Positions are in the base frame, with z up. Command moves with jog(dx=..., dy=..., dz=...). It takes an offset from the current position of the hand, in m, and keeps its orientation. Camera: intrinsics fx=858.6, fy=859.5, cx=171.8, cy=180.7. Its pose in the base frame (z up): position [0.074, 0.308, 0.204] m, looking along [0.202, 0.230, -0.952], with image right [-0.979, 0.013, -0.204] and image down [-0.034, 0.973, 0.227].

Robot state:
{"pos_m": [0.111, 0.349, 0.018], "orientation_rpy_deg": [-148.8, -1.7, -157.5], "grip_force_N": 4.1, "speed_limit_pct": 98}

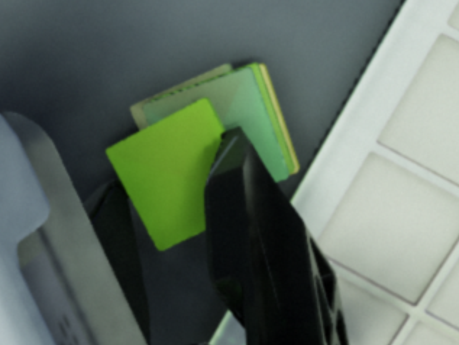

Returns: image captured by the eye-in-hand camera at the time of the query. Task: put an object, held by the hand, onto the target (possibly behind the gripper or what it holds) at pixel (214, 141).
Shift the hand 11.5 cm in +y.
jog(dx=0.000, dy=0.115, dz=0.000)
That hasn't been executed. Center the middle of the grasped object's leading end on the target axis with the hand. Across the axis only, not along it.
jog(dx=-0.006, dy=-0.007, dz=0.000)
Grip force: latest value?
4.1 N
